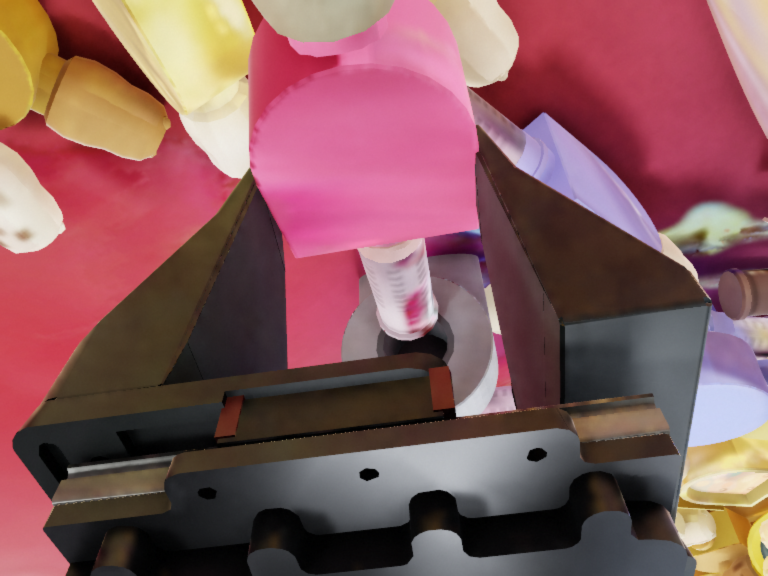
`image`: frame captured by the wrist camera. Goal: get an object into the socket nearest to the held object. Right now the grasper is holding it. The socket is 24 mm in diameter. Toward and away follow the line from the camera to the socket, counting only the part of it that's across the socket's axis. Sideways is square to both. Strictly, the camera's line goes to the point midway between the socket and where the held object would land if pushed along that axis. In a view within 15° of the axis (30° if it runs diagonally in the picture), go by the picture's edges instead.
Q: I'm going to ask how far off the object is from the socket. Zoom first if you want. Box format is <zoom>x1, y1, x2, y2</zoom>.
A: <zoom>300, 150, 530, 380</zoom>
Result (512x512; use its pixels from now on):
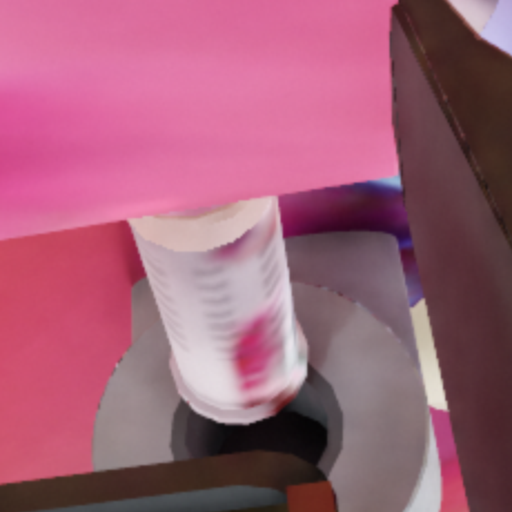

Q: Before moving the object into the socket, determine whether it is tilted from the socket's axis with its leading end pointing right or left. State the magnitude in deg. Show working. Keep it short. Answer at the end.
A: Leading end at (240, 362)
50 mm back along its center line: (203, 214)
If it were straight, that would be at (171, 221)
The difference has a component of 32.2 px right
At about 7.26 px/mm, that's 32.2 / 7.26 = 4.4 mm
Its tail end leans asin(4.4 / 50) = 5° that way, so its leading end points left
Answer: Left, 5°

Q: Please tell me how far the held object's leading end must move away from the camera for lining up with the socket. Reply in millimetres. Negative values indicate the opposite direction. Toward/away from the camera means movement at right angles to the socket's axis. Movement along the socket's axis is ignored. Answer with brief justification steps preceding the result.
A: Leading end at (240, 362), socket at (255, 431)
Gap along the axis ≈ 2.1 mm
Pushed straight in, it lands at (242, 367)
Its miss has a component of 62.8 px away from the camera
Scale that way ≈ 5.43 px/mm
Offset = 62.8 / 5.43 = 11.6 mm
Answer: -11.6
